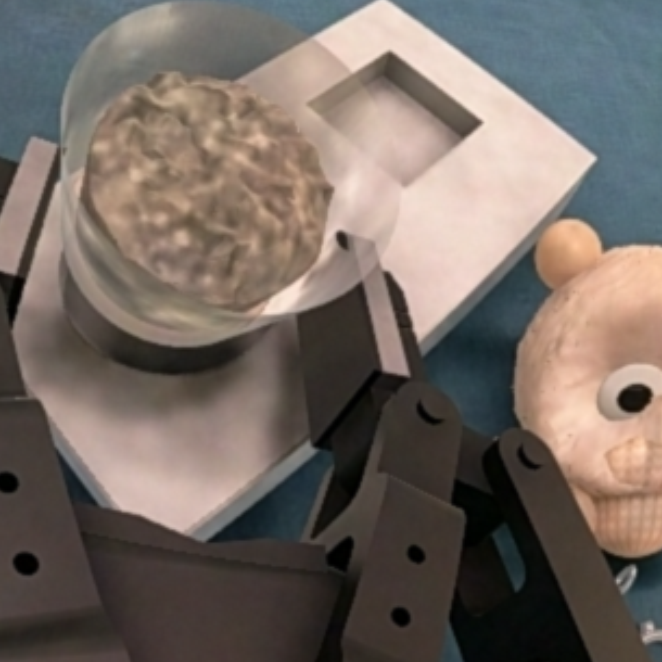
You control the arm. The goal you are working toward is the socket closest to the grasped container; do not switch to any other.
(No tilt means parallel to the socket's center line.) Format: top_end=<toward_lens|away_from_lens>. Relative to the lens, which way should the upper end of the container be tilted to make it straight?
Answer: top_end=away_from_lens

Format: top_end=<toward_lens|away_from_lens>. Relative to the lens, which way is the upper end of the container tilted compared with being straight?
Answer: top_end=toward_lens

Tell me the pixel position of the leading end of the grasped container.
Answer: [174, 238]

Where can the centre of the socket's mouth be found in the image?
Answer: [172, 268]

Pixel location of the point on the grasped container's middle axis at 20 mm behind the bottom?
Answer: [204, 195]

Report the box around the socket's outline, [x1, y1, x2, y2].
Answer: [58, 178, 286, 374]

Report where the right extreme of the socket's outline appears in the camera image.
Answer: [286, 269]

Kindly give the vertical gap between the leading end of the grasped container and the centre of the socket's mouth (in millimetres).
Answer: 12.9 mm

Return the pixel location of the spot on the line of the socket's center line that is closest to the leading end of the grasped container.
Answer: [173, 237]

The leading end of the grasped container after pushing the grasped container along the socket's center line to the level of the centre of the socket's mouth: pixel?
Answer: [173, 269]

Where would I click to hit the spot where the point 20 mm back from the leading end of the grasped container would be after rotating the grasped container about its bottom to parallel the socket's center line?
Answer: [174, 180]
